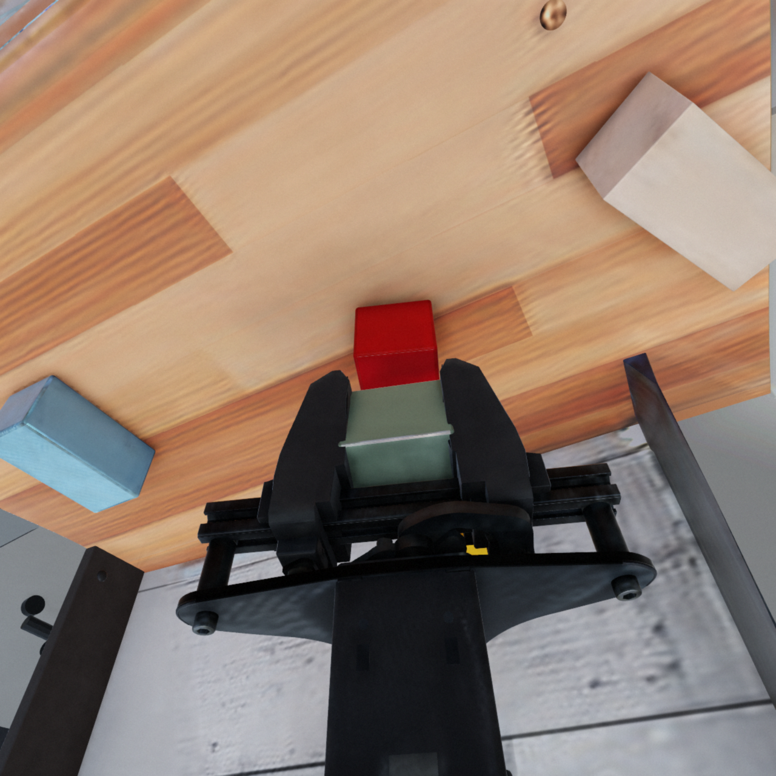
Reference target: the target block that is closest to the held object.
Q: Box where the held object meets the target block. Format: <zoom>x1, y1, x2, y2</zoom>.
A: <zoom>270, 310, 580, 620</zoom>
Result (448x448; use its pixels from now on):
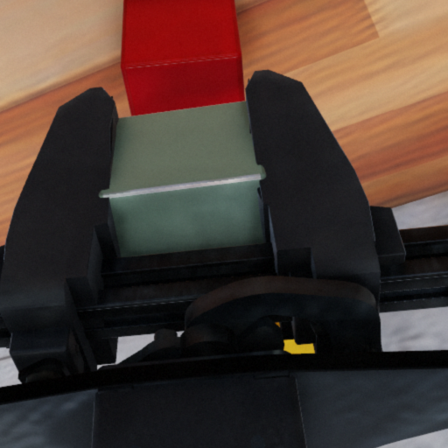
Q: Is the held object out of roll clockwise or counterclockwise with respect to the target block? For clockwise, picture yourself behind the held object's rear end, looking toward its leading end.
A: counterclockwise
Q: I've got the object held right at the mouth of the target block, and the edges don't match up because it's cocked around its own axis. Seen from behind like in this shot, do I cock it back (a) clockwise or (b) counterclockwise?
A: a
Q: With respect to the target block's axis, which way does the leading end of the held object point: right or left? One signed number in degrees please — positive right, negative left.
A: 0
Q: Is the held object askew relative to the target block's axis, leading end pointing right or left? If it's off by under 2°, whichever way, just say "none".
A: none
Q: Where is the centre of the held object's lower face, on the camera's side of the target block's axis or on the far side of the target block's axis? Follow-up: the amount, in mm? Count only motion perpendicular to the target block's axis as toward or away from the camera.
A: 12.3 mm to the camera's side
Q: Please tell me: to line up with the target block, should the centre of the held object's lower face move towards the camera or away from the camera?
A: away
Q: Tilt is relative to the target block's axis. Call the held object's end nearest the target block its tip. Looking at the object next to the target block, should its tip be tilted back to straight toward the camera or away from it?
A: Its tip should be tilted back toward the camera.
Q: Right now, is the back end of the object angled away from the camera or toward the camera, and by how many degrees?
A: Toward the camera, 16 degrees
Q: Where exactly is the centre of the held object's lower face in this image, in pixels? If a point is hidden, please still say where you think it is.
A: (189,167)
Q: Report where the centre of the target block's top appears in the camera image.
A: (186,103)
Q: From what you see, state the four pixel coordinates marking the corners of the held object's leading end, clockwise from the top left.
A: (110,117), (250,98), (264,214), (134,230)
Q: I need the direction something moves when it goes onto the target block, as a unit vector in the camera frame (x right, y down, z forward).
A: [-0.02, -0.70, 0.71]
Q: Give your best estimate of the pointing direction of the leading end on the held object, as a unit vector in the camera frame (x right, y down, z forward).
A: [0.00, -0.48, 0.88]
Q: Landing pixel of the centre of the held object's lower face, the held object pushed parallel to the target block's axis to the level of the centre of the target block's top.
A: (184,67)
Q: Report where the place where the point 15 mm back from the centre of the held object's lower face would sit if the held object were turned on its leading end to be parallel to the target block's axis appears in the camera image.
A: (192,224)
